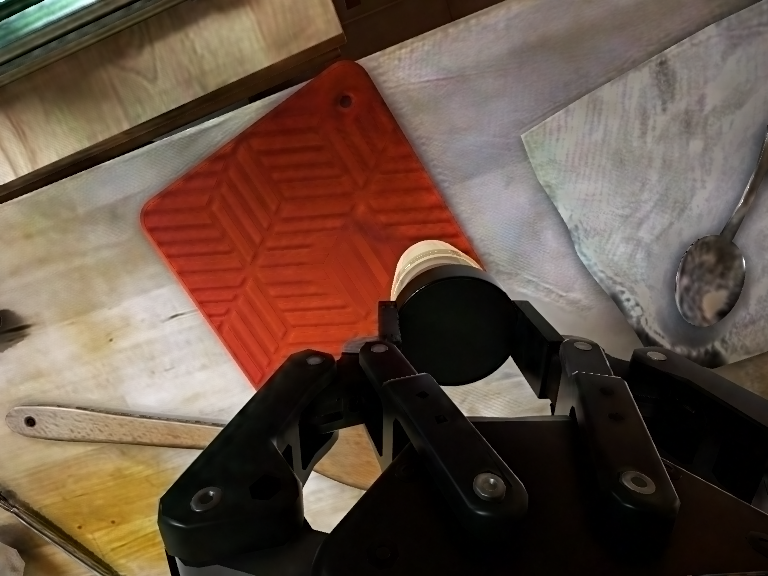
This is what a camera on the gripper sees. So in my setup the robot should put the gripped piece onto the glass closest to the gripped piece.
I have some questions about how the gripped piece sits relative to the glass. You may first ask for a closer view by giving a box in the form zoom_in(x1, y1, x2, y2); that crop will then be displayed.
zoom_in(280, 180, 520, 420)
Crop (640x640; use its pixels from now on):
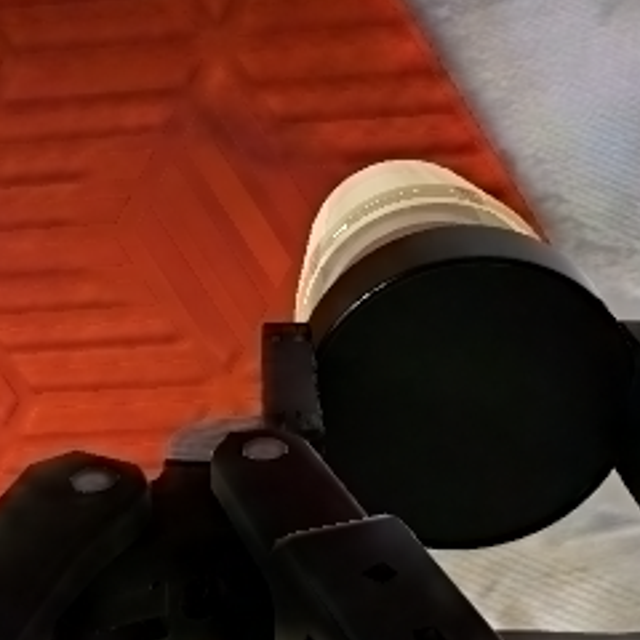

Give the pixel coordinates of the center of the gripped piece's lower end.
(454, 373)

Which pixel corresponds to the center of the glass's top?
(437, 339)

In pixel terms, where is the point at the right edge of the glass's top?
(578, 341)

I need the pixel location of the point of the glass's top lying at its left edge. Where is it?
(298, 338)

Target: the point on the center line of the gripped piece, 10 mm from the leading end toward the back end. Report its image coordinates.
(466, 406)

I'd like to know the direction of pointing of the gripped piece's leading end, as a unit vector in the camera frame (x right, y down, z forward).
[-0.03, -0.41, 0.91]

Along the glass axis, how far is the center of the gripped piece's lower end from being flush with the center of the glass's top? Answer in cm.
Hard to tell from nearly end-on: probably 0.30 to 2.20 cm. A side view would help.

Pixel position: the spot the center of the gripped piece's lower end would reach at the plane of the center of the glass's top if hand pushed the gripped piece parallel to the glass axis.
(448, 359)

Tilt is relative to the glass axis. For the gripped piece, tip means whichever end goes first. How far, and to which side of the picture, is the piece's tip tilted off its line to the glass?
5° to the left

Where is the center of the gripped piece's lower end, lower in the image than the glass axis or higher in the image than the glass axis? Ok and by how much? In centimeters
0.32 cm lower

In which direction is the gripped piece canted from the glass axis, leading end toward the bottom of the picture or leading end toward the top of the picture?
up

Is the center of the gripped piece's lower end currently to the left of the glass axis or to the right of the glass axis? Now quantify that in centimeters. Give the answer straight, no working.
0.19 cm right

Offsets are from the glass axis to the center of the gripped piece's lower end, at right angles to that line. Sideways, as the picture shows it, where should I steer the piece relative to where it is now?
Further left
